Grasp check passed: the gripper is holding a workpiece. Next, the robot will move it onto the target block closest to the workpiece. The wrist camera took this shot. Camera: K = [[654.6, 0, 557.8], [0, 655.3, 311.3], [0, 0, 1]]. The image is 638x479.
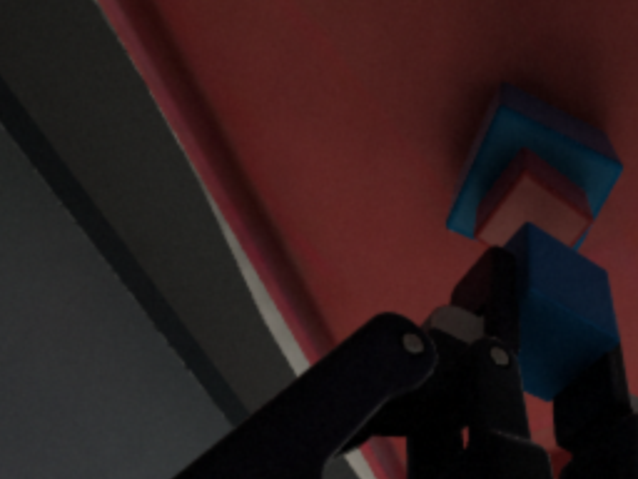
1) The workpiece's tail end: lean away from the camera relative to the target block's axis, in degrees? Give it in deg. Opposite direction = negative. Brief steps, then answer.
Leading end at (536, 278)
20 mm back along its center line: (538, 327)
If it were straight, that would be at (539, 313)
The difference has a component of 15.1 px farther from the camera
At about 3.39 px/mm, that's 15.1 / 3.39 = 4.5 mm
Its tail end leans asin(4.5 / 20) = 13° that way, so its leading end points closer to the camera
Answer: 13
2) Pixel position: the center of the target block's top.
(533, 229)
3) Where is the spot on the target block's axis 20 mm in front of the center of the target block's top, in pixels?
(535, 254)
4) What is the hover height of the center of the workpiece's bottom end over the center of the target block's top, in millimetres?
35.1 mm
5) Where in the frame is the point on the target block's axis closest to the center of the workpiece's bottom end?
(537, 276)
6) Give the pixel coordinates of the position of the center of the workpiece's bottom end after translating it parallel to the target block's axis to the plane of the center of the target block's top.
(532, 230)
